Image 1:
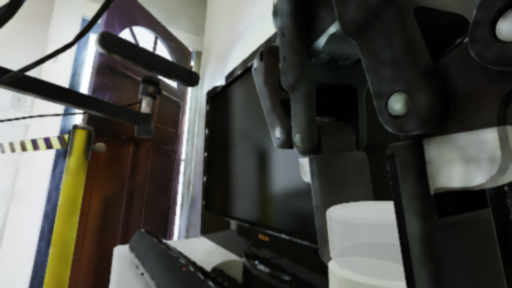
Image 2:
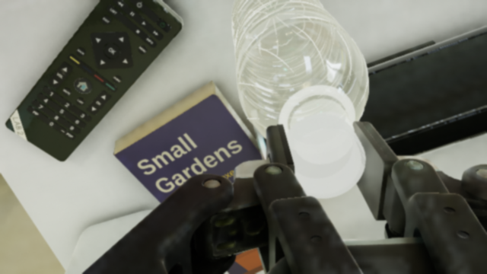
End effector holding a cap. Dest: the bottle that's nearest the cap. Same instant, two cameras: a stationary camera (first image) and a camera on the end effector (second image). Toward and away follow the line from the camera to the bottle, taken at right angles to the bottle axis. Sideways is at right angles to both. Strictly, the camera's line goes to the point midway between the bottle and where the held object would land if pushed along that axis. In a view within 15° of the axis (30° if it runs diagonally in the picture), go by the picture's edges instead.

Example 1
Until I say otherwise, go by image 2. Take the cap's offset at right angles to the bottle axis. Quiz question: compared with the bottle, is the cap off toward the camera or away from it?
Away from it
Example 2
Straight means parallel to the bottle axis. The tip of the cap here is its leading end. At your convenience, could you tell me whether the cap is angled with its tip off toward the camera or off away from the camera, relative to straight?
Away
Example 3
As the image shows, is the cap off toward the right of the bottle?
No
